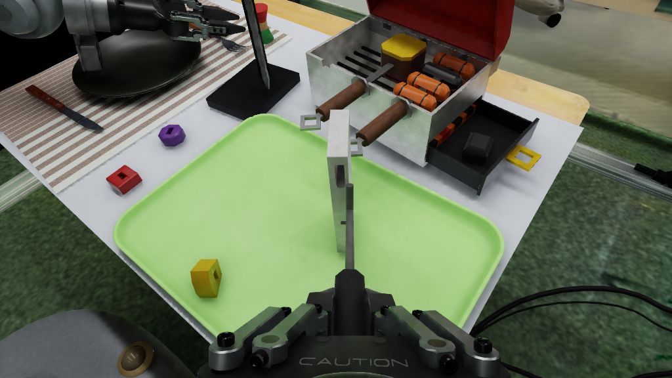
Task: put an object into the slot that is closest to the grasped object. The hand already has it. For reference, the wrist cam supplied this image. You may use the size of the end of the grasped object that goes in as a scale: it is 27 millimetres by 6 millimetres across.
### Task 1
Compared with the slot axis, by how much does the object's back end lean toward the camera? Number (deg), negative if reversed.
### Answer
25
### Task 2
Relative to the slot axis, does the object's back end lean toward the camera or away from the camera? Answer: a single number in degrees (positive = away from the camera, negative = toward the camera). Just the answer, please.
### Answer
-25
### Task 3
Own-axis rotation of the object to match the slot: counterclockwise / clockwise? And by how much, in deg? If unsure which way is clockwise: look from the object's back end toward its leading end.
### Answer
Counterclockwise, 1°
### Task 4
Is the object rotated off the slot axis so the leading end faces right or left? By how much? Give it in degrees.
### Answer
0°
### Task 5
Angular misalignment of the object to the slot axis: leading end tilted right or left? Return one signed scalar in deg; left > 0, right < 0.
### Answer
0
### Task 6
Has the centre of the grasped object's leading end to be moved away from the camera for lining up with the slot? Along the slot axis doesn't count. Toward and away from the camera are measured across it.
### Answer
No
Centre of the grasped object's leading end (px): (349, 198)
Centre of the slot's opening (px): (340, 176)
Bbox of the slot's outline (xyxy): [334, 165, 345, 187]
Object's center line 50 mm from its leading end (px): (349, 230)
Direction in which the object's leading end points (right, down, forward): [0.03, -0.44, 0.90]
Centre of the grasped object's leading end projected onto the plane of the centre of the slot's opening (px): (350, 184)
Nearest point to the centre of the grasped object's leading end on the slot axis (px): (339, 190)
